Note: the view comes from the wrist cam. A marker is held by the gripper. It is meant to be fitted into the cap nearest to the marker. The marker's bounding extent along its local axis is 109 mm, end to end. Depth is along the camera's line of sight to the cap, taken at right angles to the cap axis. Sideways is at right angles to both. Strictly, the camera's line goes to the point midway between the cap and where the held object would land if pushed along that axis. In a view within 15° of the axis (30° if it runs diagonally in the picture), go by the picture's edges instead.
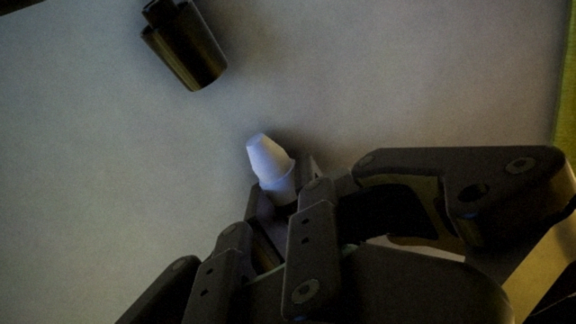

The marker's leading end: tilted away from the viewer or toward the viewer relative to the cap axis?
Away
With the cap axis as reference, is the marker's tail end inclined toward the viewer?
Yes
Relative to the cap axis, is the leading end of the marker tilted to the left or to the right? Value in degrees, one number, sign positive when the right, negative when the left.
2
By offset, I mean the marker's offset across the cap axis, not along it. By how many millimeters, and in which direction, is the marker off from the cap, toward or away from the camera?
3.2 mm away from the camera
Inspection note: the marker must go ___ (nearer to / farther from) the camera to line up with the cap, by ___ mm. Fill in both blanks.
Nearer to, 3.2 mm
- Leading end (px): [254, 139]
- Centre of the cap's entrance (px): [208, 76]
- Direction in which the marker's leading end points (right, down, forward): [-0.50, -0.75, -0.43]
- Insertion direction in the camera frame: [-0.49, -0.69, -0.53]
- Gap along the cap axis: 31.2 mm
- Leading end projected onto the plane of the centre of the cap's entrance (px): [206, 74]
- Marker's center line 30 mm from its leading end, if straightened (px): [292, 191]
